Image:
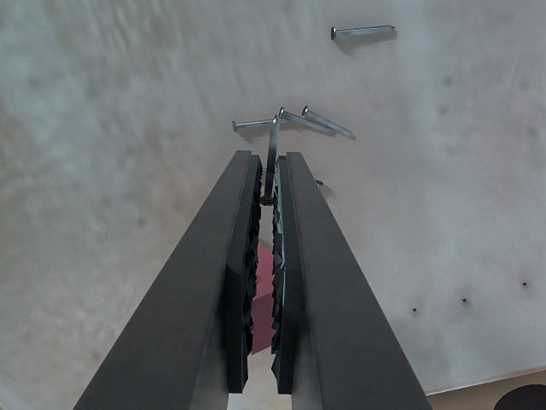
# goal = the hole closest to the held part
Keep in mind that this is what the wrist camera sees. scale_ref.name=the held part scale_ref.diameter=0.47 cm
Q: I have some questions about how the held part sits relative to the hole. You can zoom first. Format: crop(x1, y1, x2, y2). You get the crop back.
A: crop(150, 60, 460, 370)
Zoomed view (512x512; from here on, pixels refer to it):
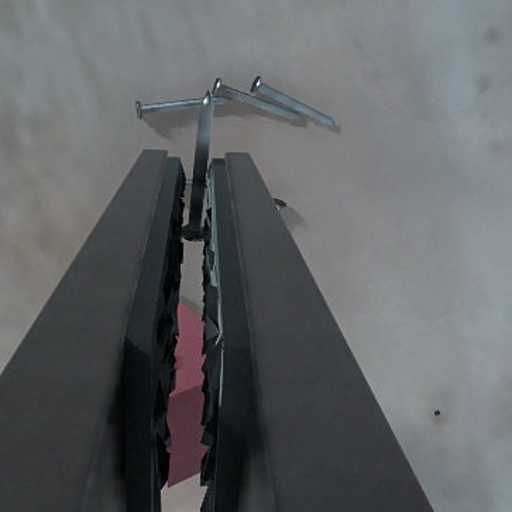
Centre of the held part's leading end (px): (193,234)
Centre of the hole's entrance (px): (171,362)
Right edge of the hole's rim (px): (185,362)
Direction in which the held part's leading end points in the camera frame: [-0.10, 0.85, 0.53]
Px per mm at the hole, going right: 4.9
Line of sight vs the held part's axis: 58.7°
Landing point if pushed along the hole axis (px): (197,393)

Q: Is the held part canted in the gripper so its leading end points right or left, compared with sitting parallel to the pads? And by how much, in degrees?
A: Left, 3.6°

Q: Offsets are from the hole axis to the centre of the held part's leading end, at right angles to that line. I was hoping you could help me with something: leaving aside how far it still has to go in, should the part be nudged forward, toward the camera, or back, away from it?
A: back

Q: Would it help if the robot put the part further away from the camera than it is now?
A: Yes

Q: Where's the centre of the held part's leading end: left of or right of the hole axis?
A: Right

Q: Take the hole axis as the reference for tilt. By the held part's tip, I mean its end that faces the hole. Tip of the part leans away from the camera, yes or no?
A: Yes

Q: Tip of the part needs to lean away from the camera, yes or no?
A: No
